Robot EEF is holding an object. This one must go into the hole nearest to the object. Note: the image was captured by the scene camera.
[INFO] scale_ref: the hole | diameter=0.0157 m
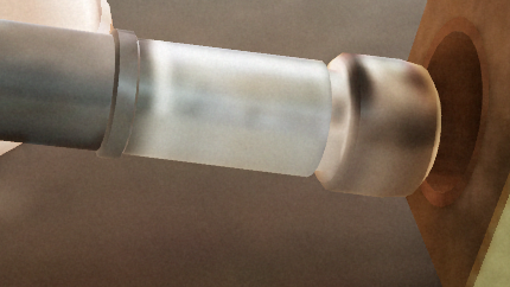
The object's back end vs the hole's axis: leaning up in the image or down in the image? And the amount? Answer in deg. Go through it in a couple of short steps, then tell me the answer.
Leading end at (420, 131)
30 mm back along its center line: (120, 94)
If it were straight, that would be at (120, 95)
The difference has a component of 0.9 px up in the image
At about 10.62 px/mm, that's 0.9 / 10.62 = 0.1 mm
Its back end leans asin(0.1 / 30) = 0° that way
Answer: 0°
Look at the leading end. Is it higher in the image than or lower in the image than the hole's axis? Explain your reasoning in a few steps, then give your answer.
Leading end at (420, 131), hole at (448, 111)
Gap along the axis ≈ 1.8 mm
Pushed straight in, it lands at (438, 133)
Its miss has a component of 23.5 px down in the image
Scale that way ≈ 10.25 px/mm
Offset = 23.5 / 10.25 = 2.3 mm
Answer: lower
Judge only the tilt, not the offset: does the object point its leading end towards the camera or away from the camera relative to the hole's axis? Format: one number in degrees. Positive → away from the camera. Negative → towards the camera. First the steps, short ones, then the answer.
Leading end at (420, 131)
30 mm back along its center line: (120, 94)
If it were straight, that would be at (120, 95)
The difference has a component of 0.3 px towards the camera
At about 1.71 px/mm, that's 0.3 / 1.71 = 0.2 mm
Its back end leans asin(0.2 / 30) = 0° that way
Answer: 0
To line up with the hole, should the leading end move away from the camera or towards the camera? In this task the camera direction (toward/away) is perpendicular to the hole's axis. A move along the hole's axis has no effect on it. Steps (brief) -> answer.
Leading end at (420, 131), hole at (448, 111)
Gap along the axis ≈ 1.8 mm
Pushed straight in, it lands at (438, 133)
Its miss has a component of 7.3 px away from the camera
Scale that way ≈ 3.94 px/mm
Offset = 7.3 / 3.94 = 1.9 mm
Answer: towards
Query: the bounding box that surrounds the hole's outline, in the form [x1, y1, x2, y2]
[416, 31, 482, 193]
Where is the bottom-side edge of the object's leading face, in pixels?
(412, 198)
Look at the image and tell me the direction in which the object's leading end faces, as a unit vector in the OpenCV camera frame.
[0.98, 0.13, 0.18]
